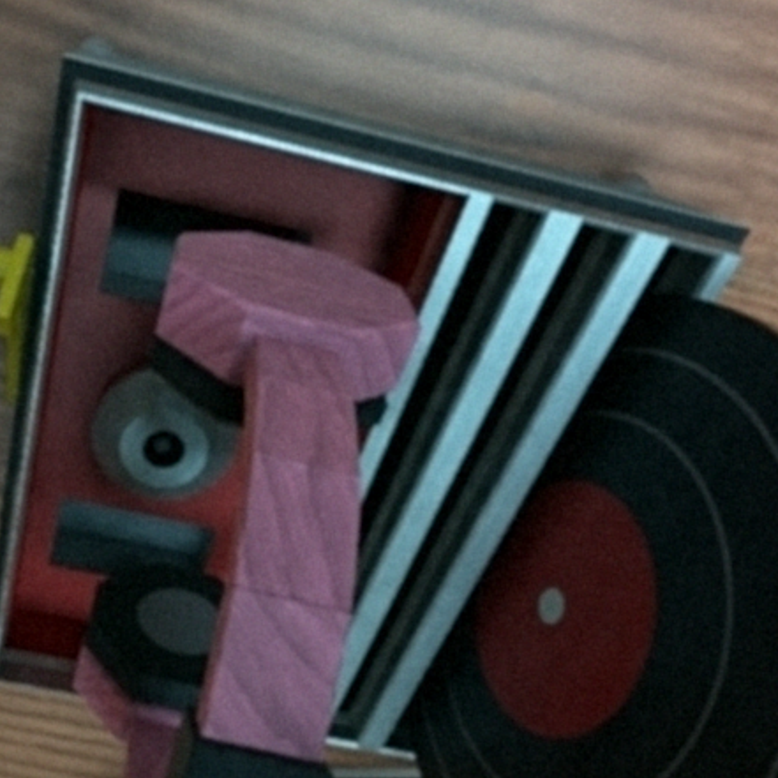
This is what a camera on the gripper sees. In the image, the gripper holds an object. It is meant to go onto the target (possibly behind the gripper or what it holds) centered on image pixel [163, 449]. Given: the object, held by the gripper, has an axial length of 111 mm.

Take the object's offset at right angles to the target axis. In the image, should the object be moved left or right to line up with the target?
Left
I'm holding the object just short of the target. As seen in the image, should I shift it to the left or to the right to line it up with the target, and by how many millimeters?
To the left, 13.5 mm
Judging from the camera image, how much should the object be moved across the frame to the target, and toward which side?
13.5 mm toward the left
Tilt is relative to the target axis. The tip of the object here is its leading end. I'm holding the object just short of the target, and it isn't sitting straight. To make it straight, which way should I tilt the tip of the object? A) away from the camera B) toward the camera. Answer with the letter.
A
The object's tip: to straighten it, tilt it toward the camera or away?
Away, by 2°.
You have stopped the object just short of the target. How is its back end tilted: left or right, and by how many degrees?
Left, 3°
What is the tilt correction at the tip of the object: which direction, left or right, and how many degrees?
Left, 3°
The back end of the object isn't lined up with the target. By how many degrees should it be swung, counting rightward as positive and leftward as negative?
+3°
